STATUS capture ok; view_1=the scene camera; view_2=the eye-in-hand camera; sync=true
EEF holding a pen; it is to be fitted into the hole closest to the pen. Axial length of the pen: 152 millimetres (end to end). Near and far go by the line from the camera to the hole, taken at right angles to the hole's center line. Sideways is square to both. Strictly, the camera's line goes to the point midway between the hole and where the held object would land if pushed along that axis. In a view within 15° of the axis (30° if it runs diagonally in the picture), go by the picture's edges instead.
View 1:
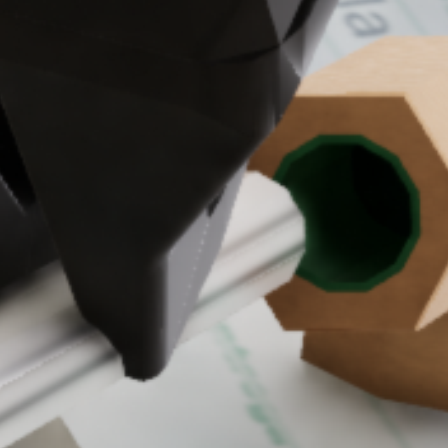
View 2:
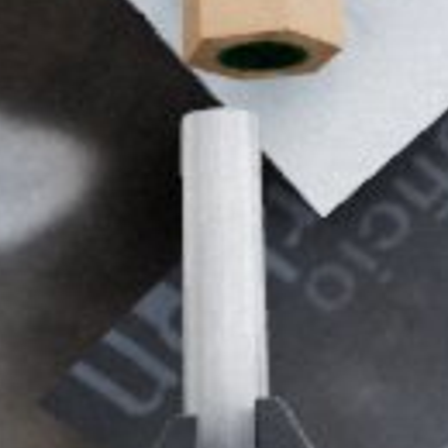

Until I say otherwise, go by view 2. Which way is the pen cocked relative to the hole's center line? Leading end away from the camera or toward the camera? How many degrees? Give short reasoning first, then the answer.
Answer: If it were straight, the pen would be seen about 75° from end-on
It's seen about 75° from end-on
Its back end leans 75 - 75 = 0°
So: 0°
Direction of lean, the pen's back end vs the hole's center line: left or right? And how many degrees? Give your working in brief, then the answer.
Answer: Leading end at (220, 119)
30 mm back along its center line: (225, 355)
If it were straight, that would be at (225, 355)
The difference has a component of 0.5 px right
At about 8.16 px/mm, that's 0.5 / 8.16 = 0.1 mm
Its back end leans asin(0.1 / 30) = 0° that way
So: 0°
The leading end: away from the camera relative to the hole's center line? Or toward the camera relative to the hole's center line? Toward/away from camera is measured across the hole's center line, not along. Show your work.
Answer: View 2: leading end at (220, 119), hole at (262, 57)
View 1: leading end at (243, 234), hole at (343, 213)
Let g be the gap along the axis, d the offset away from view 2's camera, and s the offset to the right in view 2
s ≈ -5.7 mm
In view 2 it looks 7.9 mm out along the axis: 0.95 g + 0.32 d + 0.01 s = 7.9
In view 1 it looks -2.5 mm across the axis (down is positive): 0.73 d + 0.68 s = -2.5
Solving: g = 7.7 mm, d = 1.9 mm
So: Away
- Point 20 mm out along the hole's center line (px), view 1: (275, 252)
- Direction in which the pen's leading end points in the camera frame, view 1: [0.20, -0.17, 0.96]
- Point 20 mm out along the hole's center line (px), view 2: (267, 208)
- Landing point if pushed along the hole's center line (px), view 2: (219, 62)
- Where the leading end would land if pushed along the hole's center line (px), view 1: (269, 219)
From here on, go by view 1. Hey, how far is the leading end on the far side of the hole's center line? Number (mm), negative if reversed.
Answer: 5.5
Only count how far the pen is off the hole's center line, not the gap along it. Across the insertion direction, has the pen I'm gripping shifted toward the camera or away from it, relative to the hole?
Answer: It has shifted away from the camera.
